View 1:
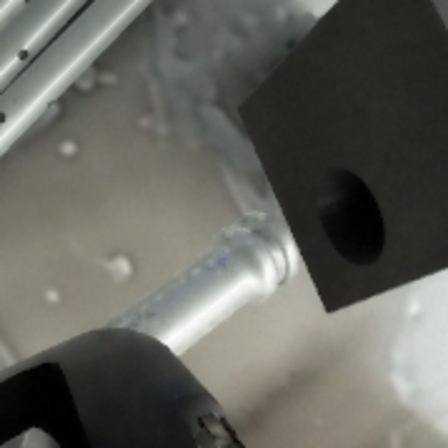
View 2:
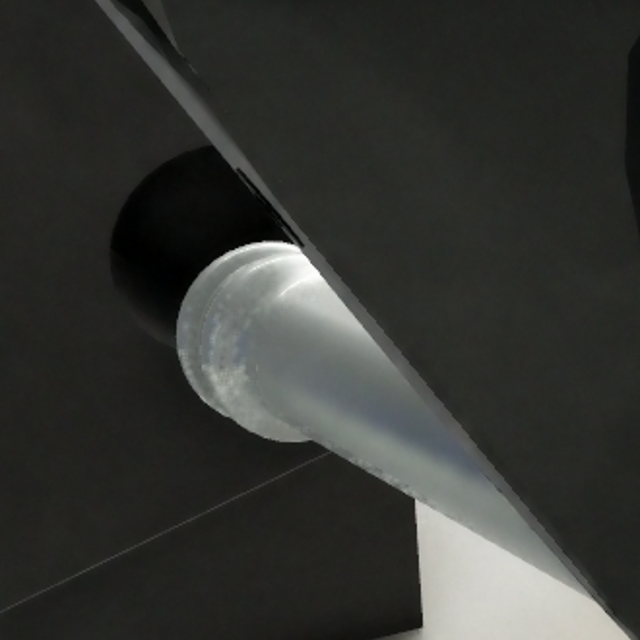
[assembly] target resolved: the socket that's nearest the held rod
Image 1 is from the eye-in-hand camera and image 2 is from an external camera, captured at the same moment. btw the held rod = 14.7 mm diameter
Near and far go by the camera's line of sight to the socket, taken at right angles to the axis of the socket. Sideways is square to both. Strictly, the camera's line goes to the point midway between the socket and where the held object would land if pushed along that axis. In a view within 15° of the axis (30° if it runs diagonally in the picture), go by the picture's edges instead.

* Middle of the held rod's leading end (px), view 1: (270, 244)
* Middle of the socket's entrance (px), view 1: (349, 217)
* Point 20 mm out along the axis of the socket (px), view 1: (266, 248)
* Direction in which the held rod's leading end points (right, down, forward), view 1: [0.70, -0.39, 0.60]
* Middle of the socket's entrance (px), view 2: (222, 251)
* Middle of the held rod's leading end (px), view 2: (258, 329)
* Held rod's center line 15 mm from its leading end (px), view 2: (332, 364)
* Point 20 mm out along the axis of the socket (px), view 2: (266, 332)
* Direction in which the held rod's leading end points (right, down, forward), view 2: [-0.14, -0.15, 0.98]
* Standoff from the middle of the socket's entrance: 18.8 mm
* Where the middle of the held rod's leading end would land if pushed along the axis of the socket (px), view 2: (217, 253)
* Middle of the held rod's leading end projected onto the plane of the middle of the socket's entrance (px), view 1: (348, 215)

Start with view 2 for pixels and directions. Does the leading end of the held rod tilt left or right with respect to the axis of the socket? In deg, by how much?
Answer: 13.5° left

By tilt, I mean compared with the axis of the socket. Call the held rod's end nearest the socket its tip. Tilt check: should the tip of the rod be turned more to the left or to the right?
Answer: right

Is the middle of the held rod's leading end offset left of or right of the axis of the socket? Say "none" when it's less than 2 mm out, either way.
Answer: none

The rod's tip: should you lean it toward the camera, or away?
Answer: toward

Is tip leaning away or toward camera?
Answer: away
